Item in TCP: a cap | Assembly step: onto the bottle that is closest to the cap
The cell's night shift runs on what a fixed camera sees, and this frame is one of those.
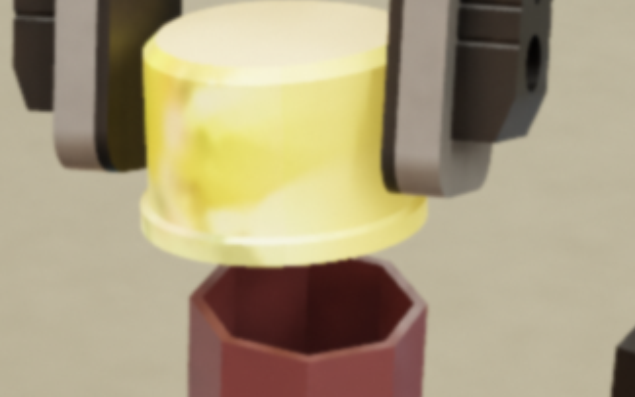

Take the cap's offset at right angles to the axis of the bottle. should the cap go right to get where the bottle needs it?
yes
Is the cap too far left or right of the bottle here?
left
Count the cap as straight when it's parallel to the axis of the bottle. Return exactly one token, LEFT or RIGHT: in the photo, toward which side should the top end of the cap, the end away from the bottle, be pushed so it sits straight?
RIGHT
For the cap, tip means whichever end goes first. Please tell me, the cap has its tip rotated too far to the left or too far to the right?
Too far to the right.
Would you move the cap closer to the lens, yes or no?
Yes
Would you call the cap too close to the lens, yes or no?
No
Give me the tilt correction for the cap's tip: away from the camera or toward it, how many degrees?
Away from the camera, 9°
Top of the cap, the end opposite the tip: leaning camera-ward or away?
Away
